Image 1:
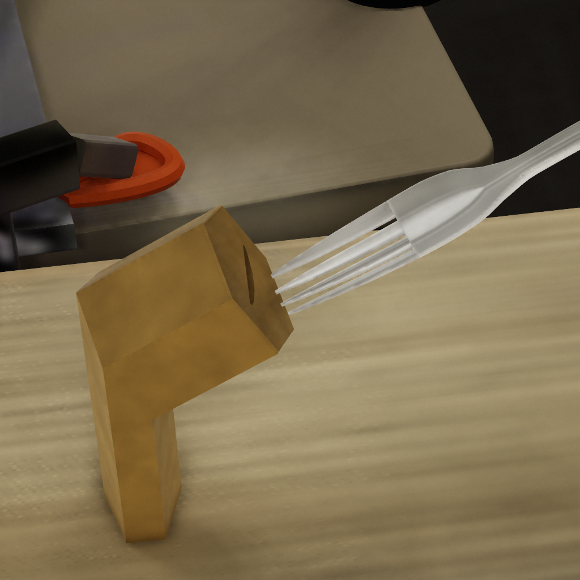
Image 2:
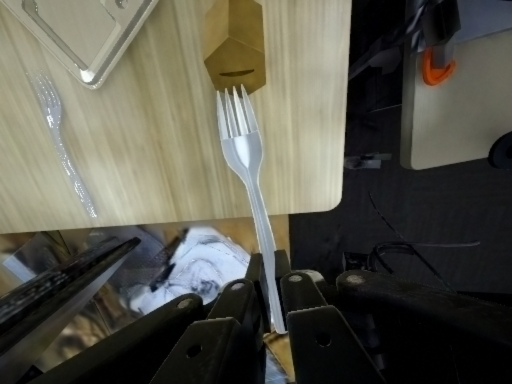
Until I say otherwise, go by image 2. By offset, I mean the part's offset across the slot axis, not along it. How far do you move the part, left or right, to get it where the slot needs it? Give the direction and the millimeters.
5 mm right
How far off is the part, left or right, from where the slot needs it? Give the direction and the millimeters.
5 mm left
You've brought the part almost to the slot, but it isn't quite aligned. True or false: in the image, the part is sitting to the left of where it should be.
True
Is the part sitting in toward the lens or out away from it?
out
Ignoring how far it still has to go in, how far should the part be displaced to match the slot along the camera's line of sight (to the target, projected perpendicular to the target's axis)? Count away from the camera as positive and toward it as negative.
-6 mm
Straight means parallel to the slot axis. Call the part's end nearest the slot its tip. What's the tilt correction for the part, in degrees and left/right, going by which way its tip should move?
12° right
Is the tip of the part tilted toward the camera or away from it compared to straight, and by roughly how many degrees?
Toward the camera, 6°
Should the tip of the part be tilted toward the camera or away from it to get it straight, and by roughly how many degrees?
Away from the camera, 6°
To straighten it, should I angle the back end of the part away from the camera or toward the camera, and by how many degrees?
Toward the camera, 6 degrees
